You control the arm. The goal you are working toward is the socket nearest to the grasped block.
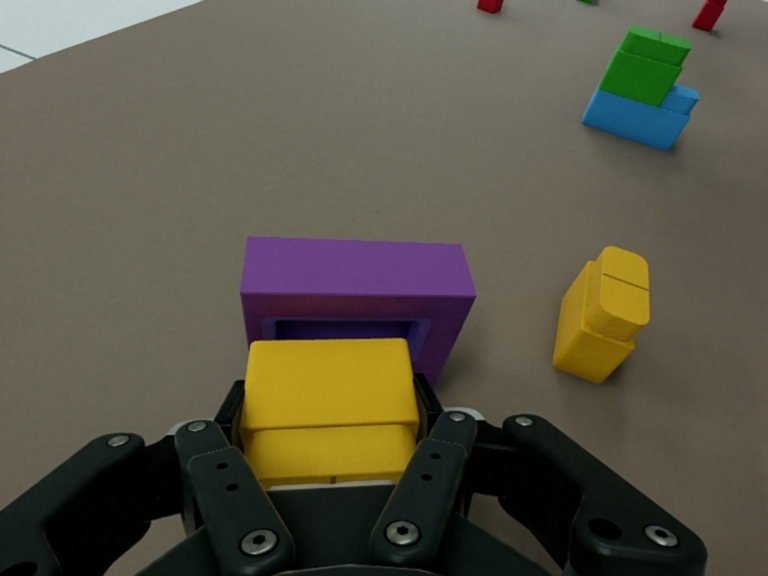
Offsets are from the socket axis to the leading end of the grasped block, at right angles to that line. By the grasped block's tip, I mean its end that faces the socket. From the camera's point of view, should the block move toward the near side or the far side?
Toward the far side.
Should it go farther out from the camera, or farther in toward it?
Farther out from the camera, 5.9 mm.
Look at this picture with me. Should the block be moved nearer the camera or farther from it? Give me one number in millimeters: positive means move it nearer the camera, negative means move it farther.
-5.9 mm
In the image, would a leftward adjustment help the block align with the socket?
No
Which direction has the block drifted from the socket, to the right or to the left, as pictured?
It has drifted to the left.
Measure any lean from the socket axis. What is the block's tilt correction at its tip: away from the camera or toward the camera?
The tip needs 9° toward the camera.
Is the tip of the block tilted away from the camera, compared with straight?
Yes
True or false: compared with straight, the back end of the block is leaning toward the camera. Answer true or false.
true
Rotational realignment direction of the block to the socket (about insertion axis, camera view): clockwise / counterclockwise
clockwise
